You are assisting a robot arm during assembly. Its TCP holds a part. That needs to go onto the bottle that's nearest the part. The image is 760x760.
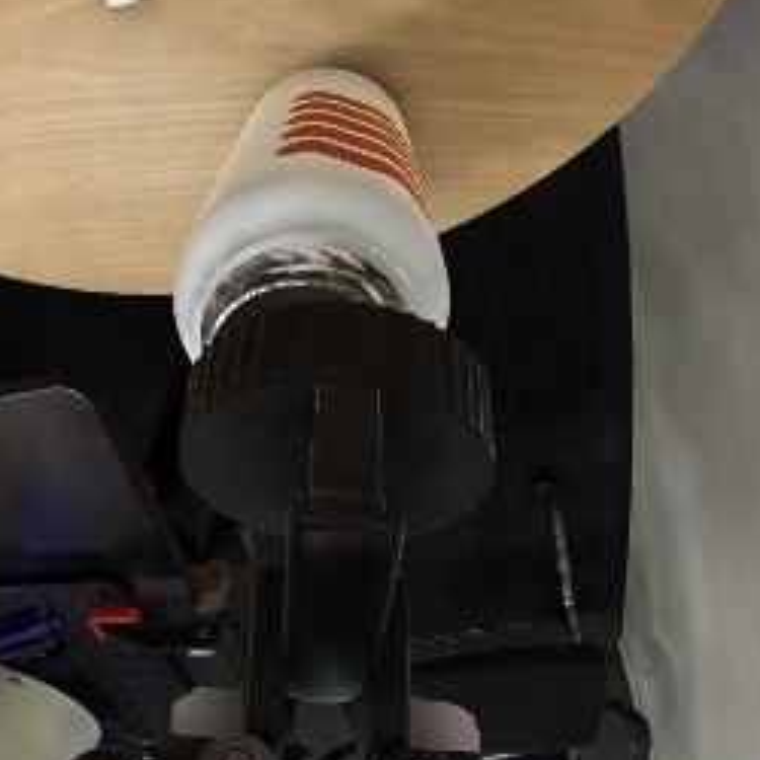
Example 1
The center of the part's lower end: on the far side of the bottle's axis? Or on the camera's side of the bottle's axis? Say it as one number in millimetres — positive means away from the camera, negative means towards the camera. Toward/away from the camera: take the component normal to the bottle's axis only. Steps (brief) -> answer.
Leading end at [339, 401], bottle at [304, 372]
Gap along the axis ≈ 32.3 mm
Pushed straight on, it lands at [341, 330]
Its miss has a component of 44.5 px towards the camera
Scale that way ≈ 3.08 px/mm
Offset = 44.5 / 3.08 = 14.4 mm
So: -14.4
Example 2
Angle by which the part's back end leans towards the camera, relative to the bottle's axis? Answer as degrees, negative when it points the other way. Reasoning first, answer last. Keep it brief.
If it were straight, the part would be seen about 36° from end-on
It's seen about 54° from end-on
Its back end leans 54 - 36 = 18° away from the camera, so its leading end points towards the camera
So: -18
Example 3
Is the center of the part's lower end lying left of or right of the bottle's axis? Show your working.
Leading end at [339, 401], bottle at [304, 372]
Gap along the axis ≈ 32.3 mm
Pushed straight on, it lands at [341, 330]
Its miss has a component of 34.0 px right
Scale that way ≈ 3.65 px/mm
Offset = 34.0 / 3.65 = 9.3 mm
So: right
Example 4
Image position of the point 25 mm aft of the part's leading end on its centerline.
[334, 497]
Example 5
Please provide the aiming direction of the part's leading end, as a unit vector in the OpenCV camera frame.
[0.06, -0.78, 0.63]
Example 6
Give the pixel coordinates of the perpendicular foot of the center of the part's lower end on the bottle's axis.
[296, 446]
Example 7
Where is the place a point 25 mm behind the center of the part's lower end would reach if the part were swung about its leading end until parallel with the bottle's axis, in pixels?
[336, 474]
